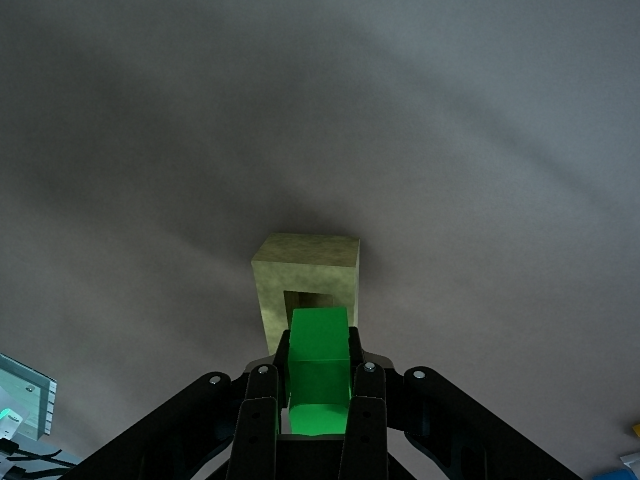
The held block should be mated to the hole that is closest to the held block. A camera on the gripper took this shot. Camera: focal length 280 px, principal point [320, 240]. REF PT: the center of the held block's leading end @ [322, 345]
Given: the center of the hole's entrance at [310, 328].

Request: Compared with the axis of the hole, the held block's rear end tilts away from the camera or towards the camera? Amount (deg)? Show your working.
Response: Leading end at [322, 345]
50 mm back along its center line: [322, 427]
If it were straight, that would be at [304, 426]
The difference has a component of 2.7 px towards the camera
At about 1.08 px/mm, that's 2.7 / 1.08 = 2.5 mm
Its rear end leans asin(2.5 / 50) = 3° that way, so its leading end points away from the camera
Answer: Towards, 3°

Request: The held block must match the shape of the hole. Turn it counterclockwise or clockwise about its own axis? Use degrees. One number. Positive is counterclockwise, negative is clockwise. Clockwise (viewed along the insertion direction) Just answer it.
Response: -1

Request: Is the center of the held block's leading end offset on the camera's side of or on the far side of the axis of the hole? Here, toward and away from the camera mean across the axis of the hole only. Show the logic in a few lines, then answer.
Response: Leading end at [322, 345], hole at [310, 328]
Gap along the axis ≈ 12.0 mm
Pushed straight in, it lands at [325, 330]
Its miss has a component of 2.1 px towards the camera
Scale that way ≈ 1.02 px/mm
Offset = 2.1 / 1.02 = 2.1 mm
Answer: Camera's side
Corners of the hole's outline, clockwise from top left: [283, 290], [332, 294], [334, 362], [292, 357]
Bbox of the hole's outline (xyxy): [283, 290, 334, 362]
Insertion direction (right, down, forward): [0.19, -0.48, 0.86]
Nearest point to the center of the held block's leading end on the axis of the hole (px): [306, 342]
